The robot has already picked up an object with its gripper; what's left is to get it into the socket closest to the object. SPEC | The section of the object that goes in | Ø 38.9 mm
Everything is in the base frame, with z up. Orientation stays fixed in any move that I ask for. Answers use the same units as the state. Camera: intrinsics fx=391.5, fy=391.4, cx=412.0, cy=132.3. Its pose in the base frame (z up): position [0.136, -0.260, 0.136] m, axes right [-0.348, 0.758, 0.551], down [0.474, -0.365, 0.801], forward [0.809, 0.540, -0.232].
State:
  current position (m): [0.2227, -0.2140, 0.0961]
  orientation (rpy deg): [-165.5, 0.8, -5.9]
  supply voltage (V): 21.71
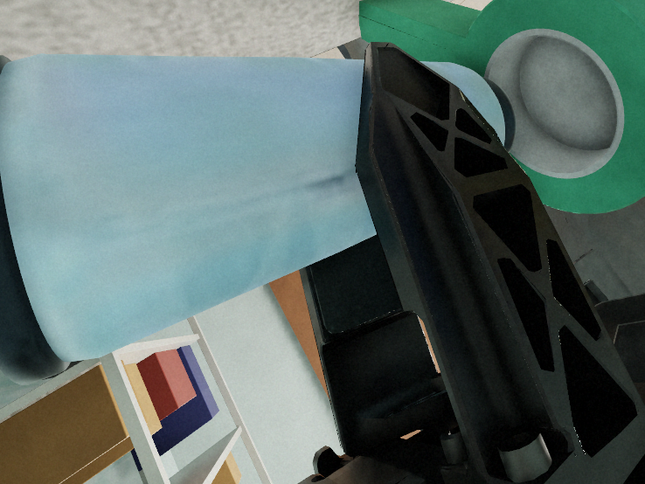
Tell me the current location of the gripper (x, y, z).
[0.2227, -0.2140, 0.0961]

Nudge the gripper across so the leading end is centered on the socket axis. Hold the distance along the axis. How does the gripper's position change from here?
[-0.0197, 0.0000, 0.0088]
